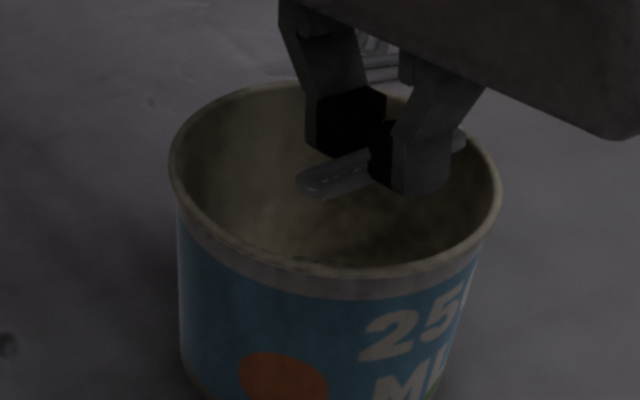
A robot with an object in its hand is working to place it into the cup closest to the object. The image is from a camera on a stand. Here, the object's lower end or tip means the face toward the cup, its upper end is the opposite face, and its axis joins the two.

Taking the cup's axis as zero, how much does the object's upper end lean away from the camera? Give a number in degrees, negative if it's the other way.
8
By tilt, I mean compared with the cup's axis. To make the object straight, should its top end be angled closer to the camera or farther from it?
It should be angled closer to the camera.
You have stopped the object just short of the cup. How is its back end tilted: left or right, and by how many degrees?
Left, 6°
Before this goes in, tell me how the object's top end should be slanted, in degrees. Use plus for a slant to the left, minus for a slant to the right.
-6°
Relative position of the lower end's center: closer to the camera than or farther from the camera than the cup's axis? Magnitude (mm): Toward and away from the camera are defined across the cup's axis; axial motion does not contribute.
5 mm closer
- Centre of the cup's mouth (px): (336, 167)
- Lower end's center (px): (382, 166)
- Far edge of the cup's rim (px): (350, 85)
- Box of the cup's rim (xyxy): [179, 82, 494, 265]
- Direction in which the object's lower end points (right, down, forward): [-0.02, 0.89, 0.46]
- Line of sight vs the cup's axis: 56°
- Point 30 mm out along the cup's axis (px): (349, 77)
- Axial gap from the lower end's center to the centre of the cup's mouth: 6 mm
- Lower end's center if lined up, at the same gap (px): (339, 150)
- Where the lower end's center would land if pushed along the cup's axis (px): (380, 183)
